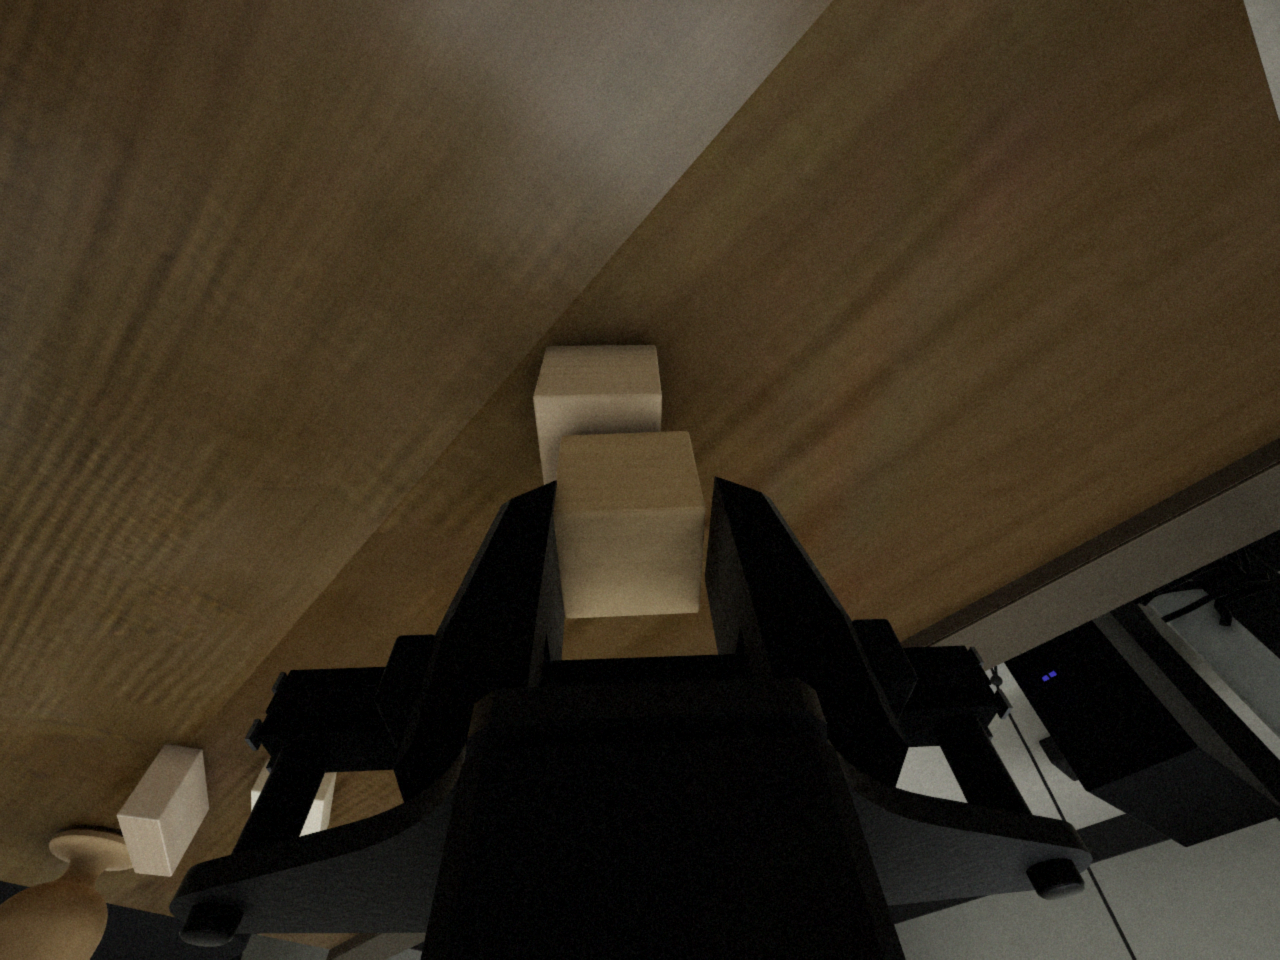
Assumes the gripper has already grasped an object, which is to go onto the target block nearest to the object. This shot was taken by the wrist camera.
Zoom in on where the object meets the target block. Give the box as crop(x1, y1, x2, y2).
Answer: crop(440, 340, 770, 670)
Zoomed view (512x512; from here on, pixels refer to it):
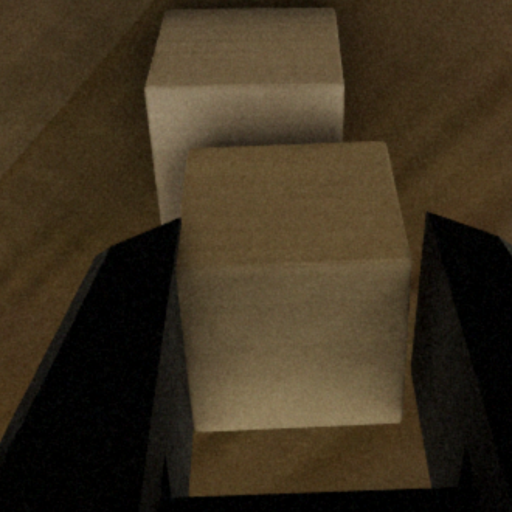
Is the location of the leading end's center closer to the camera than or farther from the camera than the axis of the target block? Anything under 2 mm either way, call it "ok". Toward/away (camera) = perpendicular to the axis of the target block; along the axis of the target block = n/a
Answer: Farther
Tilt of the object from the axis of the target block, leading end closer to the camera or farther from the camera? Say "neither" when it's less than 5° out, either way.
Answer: neither
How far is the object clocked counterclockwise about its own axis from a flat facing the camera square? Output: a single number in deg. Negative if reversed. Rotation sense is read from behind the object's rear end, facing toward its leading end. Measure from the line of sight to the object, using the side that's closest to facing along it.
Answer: 0
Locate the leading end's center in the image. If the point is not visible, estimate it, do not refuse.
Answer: [290, 223]
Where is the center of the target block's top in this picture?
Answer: [248, 171]
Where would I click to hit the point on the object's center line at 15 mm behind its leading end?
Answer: [292, 287]
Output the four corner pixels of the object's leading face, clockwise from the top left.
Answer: [187, 146], [386, 138], [380, 290], [205, 297]
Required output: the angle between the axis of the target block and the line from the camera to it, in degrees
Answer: 33
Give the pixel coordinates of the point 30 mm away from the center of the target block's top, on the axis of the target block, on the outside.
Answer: [240, 306]
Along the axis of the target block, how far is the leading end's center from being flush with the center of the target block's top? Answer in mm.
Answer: 3.2 mm
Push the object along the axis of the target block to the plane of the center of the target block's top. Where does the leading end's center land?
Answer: [290, 210]
